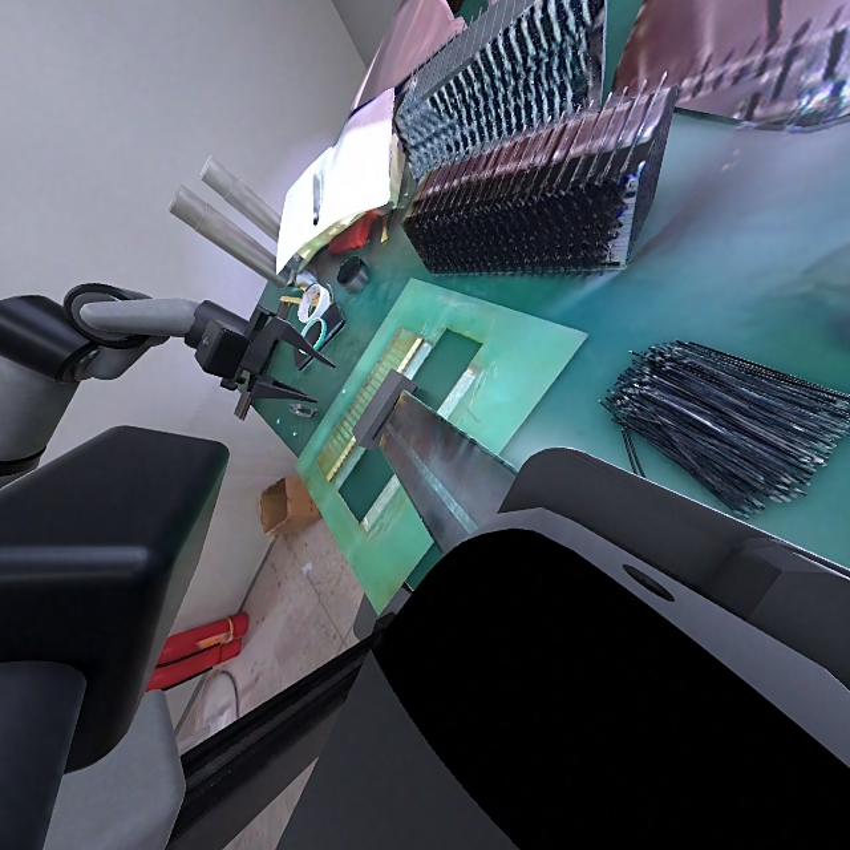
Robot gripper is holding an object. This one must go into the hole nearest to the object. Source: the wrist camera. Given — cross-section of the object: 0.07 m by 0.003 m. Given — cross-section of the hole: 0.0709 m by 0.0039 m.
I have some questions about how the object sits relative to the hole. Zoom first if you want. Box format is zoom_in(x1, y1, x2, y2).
zoom_in(330, 390, 540, 600)
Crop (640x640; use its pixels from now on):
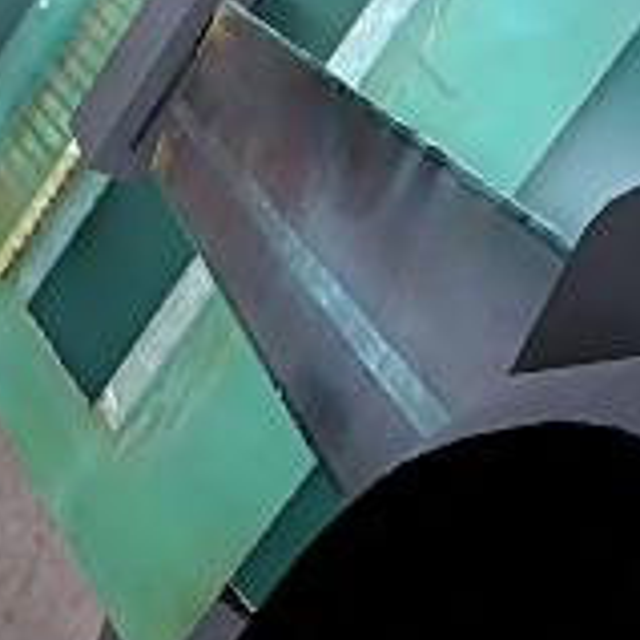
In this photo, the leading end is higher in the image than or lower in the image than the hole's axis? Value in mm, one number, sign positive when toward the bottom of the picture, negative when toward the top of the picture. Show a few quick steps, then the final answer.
Leading end at [188, 84], hole at [178, 76]
Gap along the axis ≈ 14.3 mm
Pushed straight in, it lands at [177, 72]
Its miss has a component of 4.2 px toward the top of the picture
Scale that way ≈ 2.42 px/mm
Offset = 4.2 / 2.42 = 1.7 mm
So: -1.7
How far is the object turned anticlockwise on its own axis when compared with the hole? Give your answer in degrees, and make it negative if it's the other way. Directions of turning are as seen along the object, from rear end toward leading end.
+10
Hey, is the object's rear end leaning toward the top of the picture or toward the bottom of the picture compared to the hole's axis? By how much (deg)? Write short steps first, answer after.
Leading end at [188, 84]
50 mm back along its center line: [233, 136]
If it were straight, that would be at [236, 139]
The difference has a component of 3.2 px toward the top of the picture
At about 2.86 px/mm, that's 3.2 / 2.86 = 1.1 mm
Its rear end leans asin(1.1 / 50) = 1° that way, so its leading end points toward the bottom of the picture
So: up, 1 deg
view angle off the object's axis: 25 deg
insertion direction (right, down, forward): [-0.42, -0.37, 0.83]
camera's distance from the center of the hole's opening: 29.6 cm
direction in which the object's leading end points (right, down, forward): [-0.40, -0.35, 0.85]
